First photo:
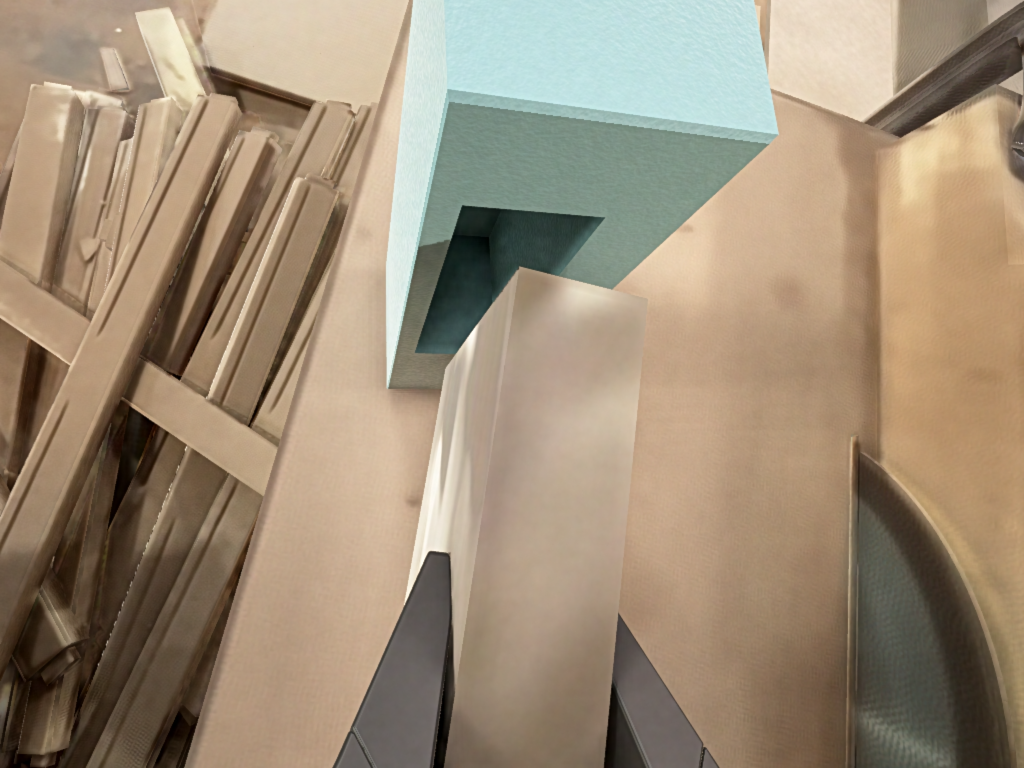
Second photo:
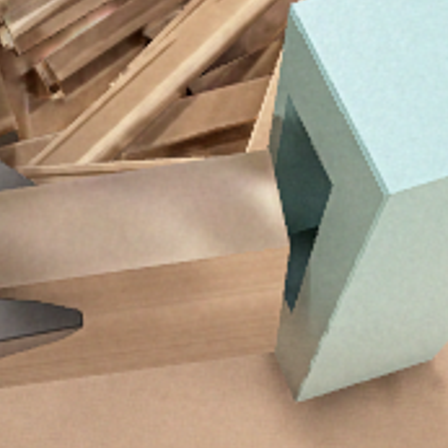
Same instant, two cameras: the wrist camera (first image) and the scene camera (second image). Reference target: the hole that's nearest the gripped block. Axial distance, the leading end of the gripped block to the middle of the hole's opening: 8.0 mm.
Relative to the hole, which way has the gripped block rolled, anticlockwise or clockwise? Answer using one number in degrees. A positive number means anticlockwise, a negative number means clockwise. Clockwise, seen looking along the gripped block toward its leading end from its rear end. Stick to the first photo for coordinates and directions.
-1
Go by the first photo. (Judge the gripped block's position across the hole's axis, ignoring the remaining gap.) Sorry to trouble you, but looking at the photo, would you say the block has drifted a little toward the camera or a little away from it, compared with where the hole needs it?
away
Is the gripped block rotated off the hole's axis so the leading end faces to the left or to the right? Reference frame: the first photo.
right
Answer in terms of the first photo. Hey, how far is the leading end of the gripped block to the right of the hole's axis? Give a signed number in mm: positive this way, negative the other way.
7.7
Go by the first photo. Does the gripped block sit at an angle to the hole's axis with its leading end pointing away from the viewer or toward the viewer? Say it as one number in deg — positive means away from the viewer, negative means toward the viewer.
0
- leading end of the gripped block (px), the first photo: (519, 342)
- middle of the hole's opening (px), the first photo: (483, 303)
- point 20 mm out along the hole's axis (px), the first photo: (488, 390)
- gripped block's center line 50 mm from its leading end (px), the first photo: (487, 565)
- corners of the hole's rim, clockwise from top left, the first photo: (462, 205), (605, 217), (495, 354), (414, 353)
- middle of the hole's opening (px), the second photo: (290, 219)
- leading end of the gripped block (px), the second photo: (272, 264)
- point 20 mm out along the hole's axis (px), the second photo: (215, 243)
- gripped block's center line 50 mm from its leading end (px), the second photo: (77, 292)
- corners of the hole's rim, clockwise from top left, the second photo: (288, 93), (332, 184), (291, 315), (261, 243)
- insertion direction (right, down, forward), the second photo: [0.95, -0.30, 0.02]
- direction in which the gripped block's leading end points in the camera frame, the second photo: [0.98, -0.15, -0.11]
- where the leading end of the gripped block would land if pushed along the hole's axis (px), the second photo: (302, 255)
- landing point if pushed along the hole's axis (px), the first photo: (517, 310)
